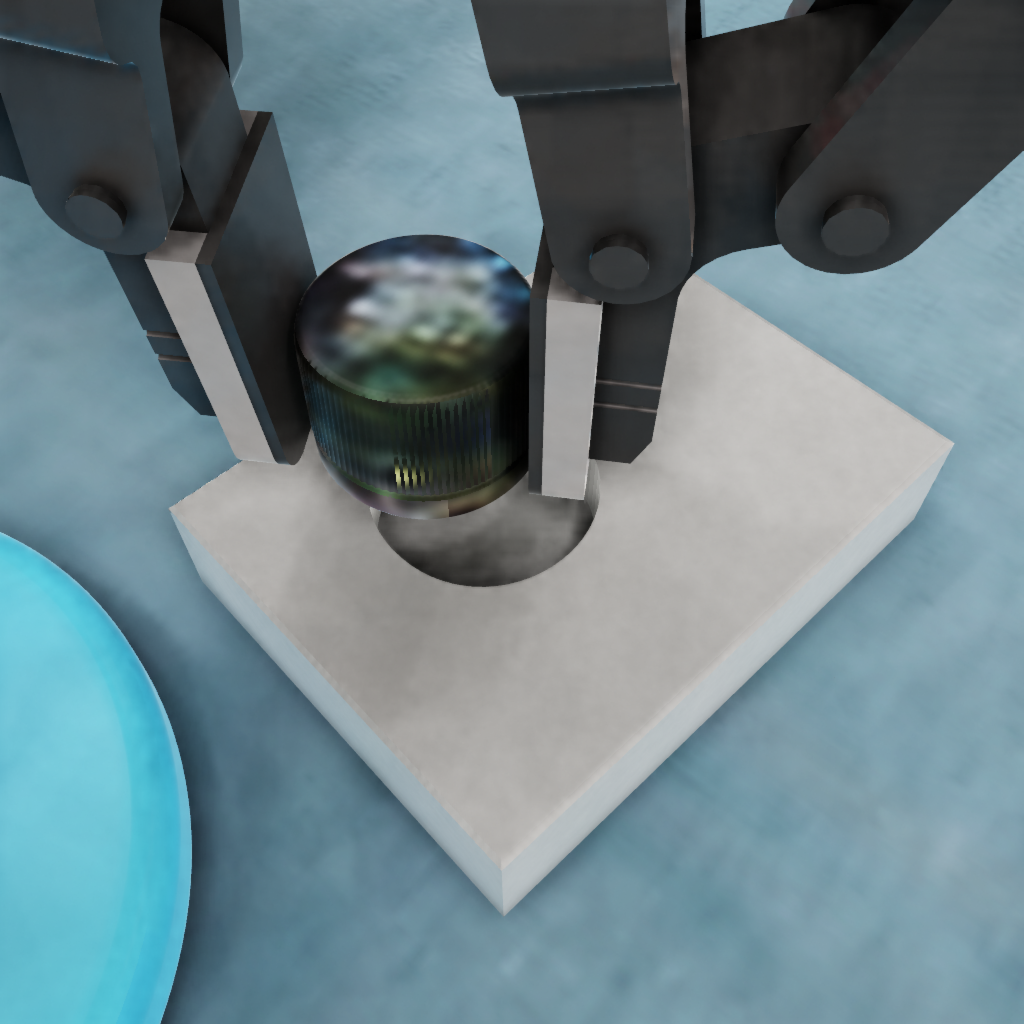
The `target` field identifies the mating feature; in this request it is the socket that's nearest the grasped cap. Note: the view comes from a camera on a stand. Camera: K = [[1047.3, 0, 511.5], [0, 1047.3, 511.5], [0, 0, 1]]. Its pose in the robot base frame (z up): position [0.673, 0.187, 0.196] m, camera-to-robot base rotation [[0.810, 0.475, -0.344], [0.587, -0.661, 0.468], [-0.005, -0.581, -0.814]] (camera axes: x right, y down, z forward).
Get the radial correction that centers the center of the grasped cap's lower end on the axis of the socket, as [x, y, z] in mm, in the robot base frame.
[6.1, 3.0, 0.0]
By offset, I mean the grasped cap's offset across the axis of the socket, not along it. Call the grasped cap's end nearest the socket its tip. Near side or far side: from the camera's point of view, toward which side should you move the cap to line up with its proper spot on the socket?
Near side
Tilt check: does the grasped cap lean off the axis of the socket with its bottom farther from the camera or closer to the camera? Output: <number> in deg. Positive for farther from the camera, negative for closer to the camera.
-2
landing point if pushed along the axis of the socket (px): [434, 476]
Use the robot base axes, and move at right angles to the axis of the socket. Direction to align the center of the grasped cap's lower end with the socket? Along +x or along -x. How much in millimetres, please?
+x, 6.1 mm
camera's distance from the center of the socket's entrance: 14.4 cm
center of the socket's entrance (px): [483, 483]
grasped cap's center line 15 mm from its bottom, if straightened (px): [420, 348]
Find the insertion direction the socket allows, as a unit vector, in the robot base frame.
[0.00, 0.00, -1.00]
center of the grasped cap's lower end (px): [429, 429]
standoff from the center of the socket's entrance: 10.0 mm
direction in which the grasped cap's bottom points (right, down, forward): [0.00, 0.61, 0.79]
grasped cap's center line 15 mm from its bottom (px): [421, 345]
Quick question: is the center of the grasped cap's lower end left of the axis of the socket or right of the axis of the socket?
left
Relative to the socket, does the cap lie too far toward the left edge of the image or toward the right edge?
It lies too far toward the left edge.
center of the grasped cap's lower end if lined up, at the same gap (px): [480, 436]
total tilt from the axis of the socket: 2 degrees
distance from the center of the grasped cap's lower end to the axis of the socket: 6.8 mm
